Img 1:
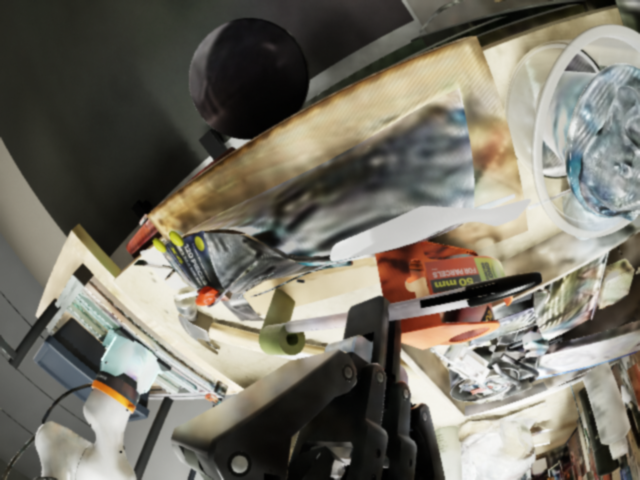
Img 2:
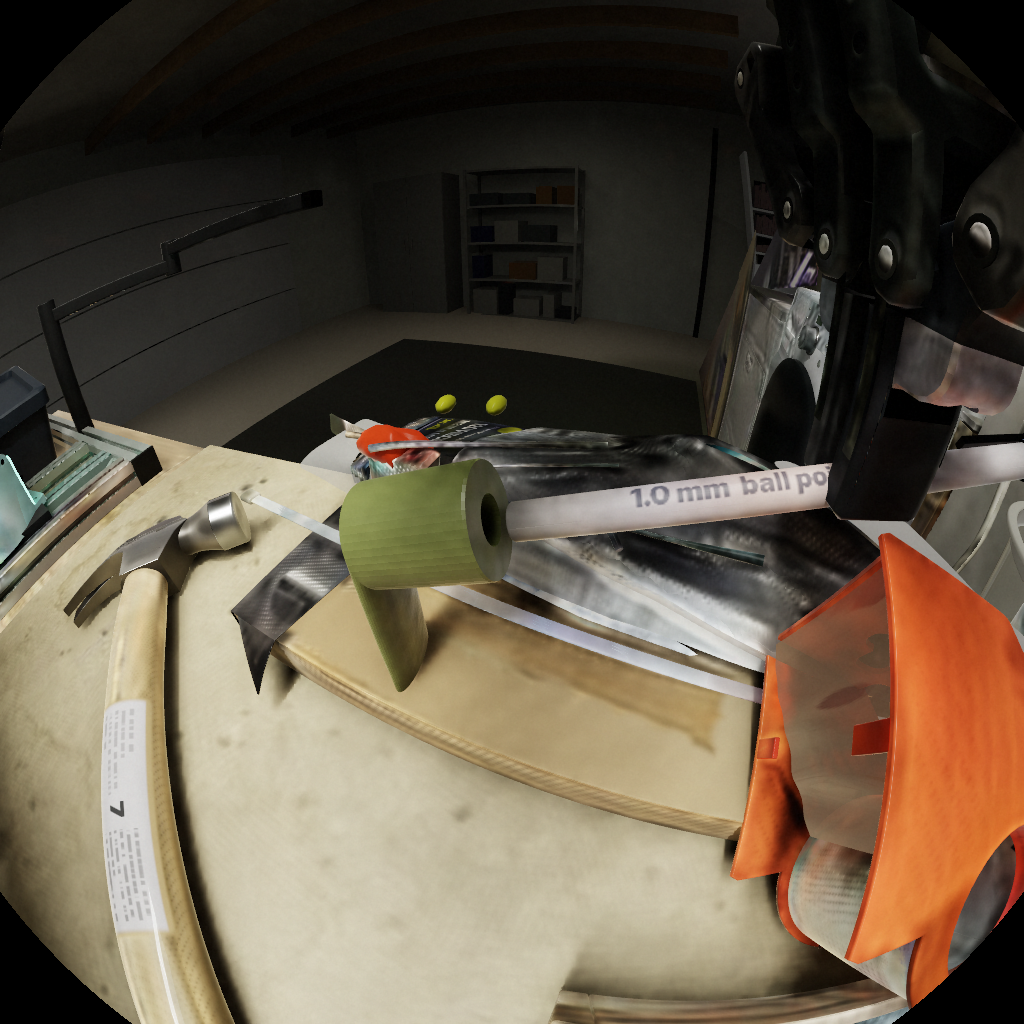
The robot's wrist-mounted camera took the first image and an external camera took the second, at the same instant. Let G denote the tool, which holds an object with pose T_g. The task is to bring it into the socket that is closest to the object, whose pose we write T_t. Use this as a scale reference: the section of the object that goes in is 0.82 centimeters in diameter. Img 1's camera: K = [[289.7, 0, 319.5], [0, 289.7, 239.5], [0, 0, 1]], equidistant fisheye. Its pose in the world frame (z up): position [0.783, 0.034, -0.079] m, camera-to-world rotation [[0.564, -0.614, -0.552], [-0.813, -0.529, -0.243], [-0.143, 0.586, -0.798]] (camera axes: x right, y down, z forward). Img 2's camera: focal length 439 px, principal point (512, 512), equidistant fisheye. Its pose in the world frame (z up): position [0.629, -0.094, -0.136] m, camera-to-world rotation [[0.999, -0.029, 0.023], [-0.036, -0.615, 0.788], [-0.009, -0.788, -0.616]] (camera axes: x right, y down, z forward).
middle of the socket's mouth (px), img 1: (292, 339)
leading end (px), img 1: (289, 326)
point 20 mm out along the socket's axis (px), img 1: (310, 337)
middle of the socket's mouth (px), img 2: (491, 519)
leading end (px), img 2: (512, 522)
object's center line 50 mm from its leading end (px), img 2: (766, 493)
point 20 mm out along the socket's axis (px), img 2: (600, 505)
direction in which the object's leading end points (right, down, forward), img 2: [-0.94, 0.11, 0.32]
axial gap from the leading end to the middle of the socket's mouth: 1.0 mm
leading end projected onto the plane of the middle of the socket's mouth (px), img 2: (507, 522)
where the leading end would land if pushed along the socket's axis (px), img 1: (288, 327)
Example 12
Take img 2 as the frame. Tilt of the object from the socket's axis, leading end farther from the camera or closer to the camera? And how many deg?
0°
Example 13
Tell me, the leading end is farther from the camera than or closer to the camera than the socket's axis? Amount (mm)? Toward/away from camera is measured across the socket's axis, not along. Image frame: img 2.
farther, 8.6 mm
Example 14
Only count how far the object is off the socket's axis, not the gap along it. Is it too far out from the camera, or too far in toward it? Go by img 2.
Too far out from the camera, 8.6 mm.
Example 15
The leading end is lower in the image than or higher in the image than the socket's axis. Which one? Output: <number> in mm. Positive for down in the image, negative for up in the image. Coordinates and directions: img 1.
-8.4
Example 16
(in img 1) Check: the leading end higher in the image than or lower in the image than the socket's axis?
higher
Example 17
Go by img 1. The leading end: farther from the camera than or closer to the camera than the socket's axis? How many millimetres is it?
closer, 1.8 mm
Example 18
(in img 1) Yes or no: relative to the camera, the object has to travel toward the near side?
No
